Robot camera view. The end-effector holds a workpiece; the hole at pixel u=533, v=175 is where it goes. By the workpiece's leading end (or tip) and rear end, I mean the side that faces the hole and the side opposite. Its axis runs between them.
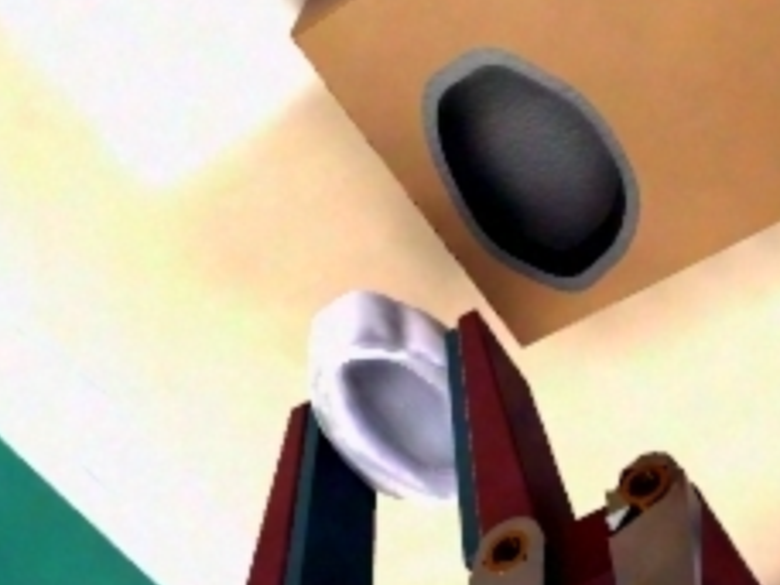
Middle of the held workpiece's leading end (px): (404, 376)
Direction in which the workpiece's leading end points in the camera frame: [-0.09, -0.50, 0.86]
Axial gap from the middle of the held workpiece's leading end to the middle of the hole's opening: 16 mm
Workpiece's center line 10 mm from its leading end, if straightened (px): (401, 409)
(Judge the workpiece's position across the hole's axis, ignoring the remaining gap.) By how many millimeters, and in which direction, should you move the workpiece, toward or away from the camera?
37 mm toward the camera
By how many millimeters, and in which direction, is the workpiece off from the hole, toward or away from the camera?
37 mm away from the camera
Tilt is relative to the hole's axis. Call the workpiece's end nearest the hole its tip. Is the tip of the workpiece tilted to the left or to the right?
The tip is tilted to the left.
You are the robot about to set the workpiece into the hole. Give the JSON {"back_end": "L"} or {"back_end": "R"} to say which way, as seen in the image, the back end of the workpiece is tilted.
{"back_end": "R"}
